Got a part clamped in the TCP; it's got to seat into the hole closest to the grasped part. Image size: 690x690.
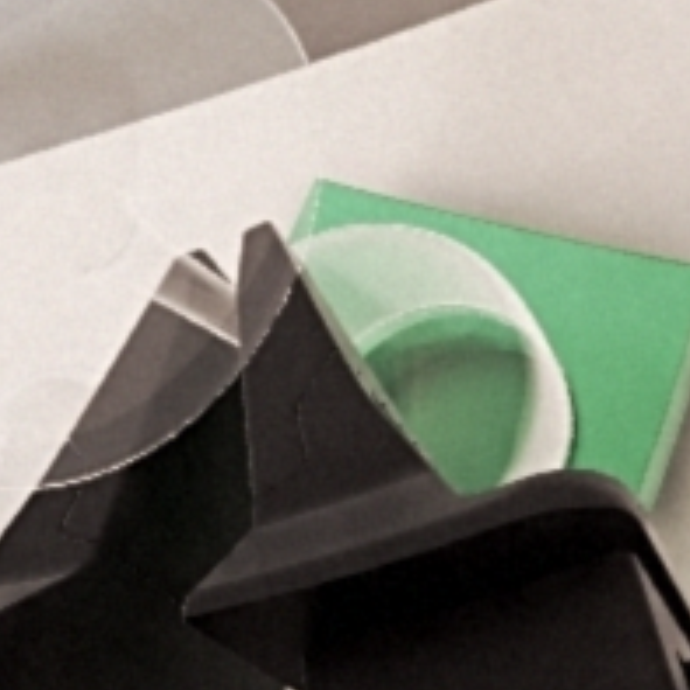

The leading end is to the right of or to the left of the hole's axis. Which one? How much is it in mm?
4.3 mm right
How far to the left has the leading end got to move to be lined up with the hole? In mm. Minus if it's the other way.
4.3
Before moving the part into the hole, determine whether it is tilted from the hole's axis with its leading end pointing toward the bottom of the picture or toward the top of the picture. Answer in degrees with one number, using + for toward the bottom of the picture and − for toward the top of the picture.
-1
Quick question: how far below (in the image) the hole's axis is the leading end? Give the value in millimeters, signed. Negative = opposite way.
3.1
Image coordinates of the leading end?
(439, 430)
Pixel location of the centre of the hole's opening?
(447, 437)
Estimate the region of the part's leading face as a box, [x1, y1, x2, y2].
[313, 305, 574, 560]
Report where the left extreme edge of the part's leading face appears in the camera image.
(313, 446)
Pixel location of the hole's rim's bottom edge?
(455, 562)
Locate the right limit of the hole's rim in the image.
(576, 414)
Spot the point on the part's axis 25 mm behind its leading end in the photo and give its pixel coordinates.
(401, 410)
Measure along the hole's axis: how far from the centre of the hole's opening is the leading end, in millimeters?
Unclear at this size: about 16 to 40 mm. A closer look would settle it.
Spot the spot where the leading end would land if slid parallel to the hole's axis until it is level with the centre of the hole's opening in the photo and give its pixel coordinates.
(466, 447)
